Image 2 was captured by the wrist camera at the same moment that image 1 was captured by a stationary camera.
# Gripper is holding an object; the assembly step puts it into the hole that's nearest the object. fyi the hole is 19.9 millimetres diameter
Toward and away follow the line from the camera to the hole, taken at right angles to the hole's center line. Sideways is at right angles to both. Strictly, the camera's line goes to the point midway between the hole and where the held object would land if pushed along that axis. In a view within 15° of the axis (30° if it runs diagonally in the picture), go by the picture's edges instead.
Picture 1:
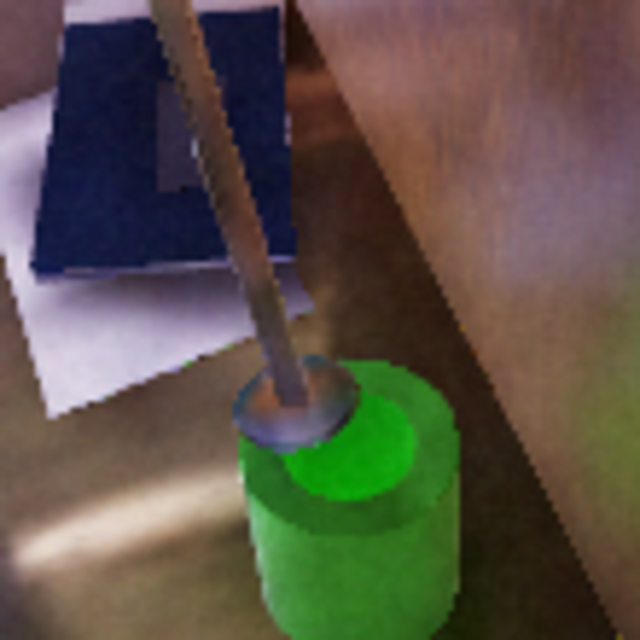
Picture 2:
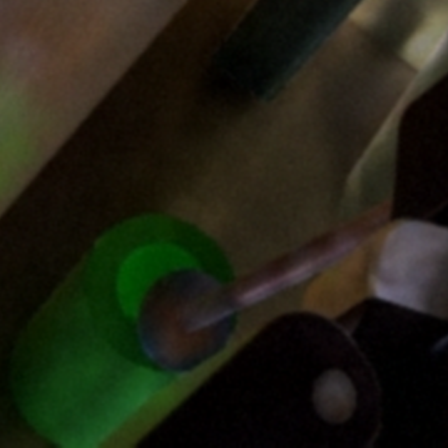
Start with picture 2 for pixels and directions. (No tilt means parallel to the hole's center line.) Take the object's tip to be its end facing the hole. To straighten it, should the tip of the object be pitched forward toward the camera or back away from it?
The tip should be pitched forward toward the camera.

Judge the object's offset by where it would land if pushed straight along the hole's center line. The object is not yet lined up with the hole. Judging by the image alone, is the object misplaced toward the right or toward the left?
Toward the right

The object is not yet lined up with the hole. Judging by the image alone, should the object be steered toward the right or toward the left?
Toward the left

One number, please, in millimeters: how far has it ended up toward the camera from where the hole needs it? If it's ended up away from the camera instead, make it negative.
+5 mm

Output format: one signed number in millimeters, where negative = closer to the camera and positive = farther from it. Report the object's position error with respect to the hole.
-5

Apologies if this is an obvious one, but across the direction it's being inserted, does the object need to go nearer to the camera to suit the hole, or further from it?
further
